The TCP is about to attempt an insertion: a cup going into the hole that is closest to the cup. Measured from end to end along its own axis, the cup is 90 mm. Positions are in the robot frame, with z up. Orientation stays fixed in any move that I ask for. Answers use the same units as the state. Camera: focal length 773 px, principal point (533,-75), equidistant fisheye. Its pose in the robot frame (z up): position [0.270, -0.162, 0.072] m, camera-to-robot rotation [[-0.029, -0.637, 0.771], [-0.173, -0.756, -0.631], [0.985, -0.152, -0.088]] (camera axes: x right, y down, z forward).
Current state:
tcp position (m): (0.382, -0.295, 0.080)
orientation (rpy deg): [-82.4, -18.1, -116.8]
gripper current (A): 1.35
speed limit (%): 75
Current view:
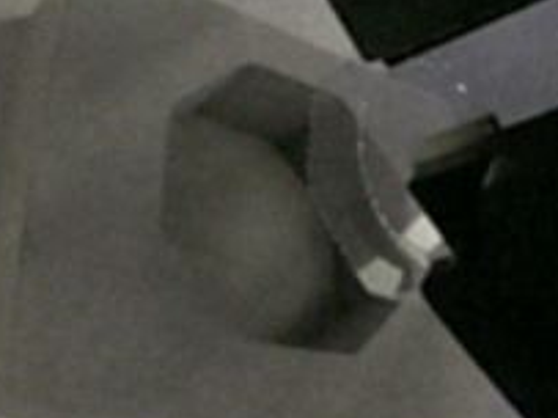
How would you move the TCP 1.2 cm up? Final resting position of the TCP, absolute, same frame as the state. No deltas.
(0.382, -0.295, 0.092)
